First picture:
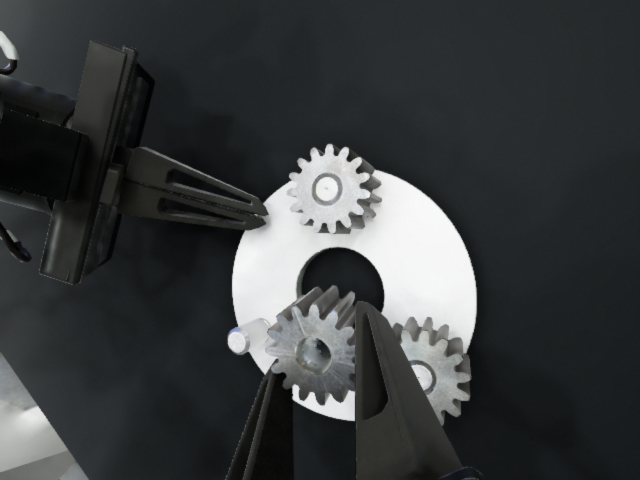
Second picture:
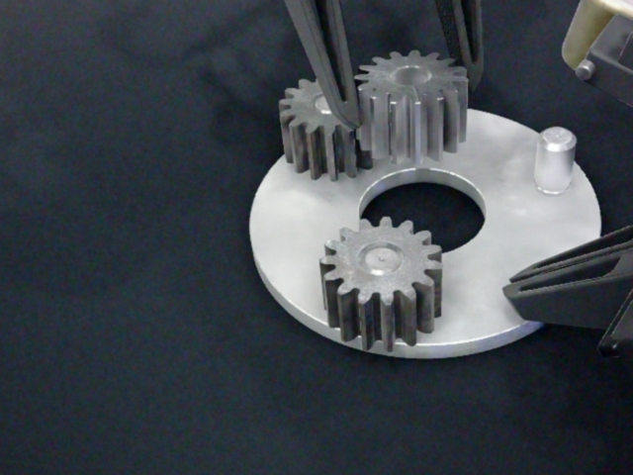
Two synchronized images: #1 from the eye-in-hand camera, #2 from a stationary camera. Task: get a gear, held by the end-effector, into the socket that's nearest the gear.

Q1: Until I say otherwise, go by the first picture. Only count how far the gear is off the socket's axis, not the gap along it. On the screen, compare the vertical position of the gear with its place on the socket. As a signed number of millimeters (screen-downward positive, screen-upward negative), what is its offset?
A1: +12 mm
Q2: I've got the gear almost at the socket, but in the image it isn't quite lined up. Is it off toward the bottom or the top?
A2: bottom
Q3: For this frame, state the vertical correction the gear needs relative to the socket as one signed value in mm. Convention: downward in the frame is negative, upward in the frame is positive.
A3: +12 mm
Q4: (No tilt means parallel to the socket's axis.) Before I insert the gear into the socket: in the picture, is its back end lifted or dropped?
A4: Dropped
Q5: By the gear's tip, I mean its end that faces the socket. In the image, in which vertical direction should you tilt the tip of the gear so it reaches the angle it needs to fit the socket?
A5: Down
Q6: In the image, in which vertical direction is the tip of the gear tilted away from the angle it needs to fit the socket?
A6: Up
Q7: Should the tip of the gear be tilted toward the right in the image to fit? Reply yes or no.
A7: yes
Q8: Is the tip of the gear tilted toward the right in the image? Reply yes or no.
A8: no
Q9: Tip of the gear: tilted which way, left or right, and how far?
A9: 2° to the left
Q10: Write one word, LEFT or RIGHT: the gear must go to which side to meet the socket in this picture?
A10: LEFT
